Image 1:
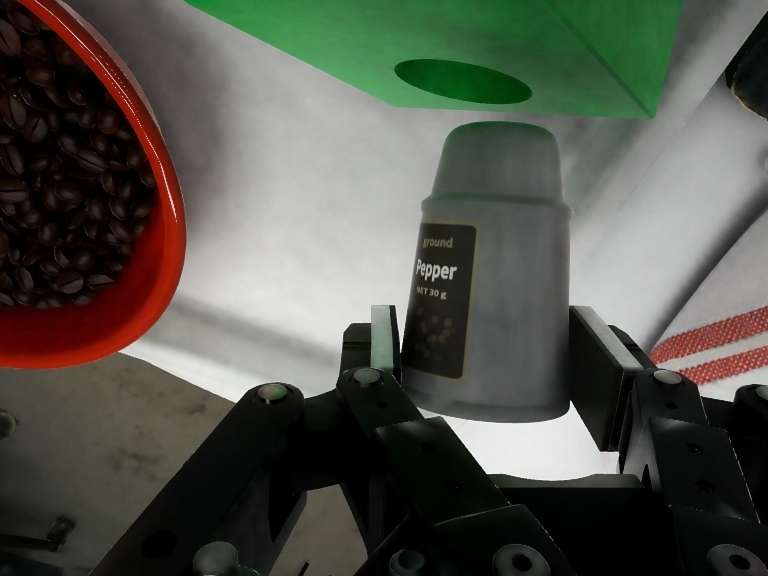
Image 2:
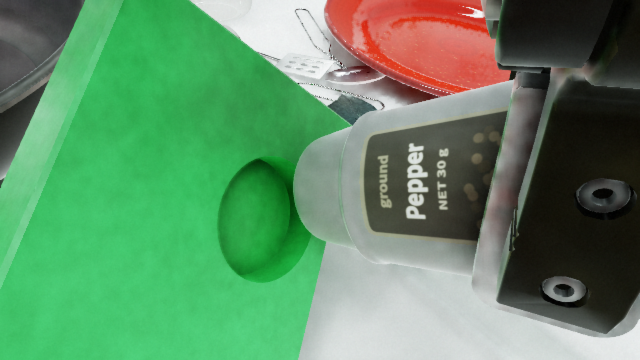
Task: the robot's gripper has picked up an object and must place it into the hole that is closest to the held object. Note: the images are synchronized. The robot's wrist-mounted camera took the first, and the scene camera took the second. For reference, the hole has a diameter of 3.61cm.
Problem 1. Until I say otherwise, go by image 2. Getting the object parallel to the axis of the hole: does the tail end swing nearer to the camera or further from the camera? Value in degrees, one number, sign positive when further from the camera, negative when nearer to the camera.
-6

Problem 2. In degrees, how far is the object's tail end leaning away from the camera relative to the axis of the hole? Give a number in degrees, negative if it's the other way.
6

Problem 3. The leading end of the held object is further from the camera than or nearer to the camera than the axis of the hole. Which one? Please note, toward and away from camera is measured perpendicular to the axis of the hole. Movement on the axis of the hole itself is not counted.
further

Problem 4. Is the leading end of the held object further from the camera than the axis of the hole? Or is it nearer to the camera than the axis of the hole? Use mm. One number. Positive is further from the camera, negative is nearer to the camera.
7.8

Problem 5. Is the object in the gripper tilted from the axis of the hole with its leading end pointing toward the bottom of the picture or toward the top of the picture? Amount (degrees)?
5° down

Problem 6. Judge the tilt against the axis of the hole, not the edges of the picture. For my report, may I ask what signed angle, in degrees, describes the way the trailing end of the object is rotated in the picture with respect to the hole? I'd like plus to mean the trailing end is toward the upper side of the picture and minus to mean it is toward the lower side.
+5°
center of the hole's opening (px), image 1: (462, 83)
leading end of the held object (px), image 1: (502, 128)
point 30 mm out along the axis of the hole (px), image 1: (438, 197)
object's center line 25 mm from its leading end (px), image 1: (494, 225)
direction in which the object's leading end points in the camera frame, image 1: [0.07, -0.99, -0.09]
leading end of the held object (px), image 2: (317, 189)
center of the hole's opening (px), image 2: (271, 219)
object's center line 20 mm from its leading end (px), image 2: (380, 186)
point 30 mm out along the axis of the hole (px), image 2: (356, 230)
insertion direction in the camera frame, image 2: [-0.75, -0.03, 0.66]
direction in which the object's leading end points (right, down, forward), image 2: [-0.82, 0.04, 0.57]
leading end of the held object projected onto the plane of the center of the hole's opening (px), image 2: (294, 187)
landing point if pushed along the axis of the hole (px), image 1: (510, 91)

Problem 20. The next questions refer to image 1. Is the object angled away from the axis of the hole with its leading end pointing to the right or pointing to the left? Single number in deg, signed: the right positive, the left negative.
-8

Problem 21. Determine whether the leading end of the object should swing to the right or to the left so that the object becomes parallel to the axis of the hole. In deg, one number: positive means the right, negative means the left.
8

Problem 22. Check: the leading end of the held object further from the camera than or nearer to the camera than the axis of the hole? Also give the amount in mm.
1.2 mm nearer

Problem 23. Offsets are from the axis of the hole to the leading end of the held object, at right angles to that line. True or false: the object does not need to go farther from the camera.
False
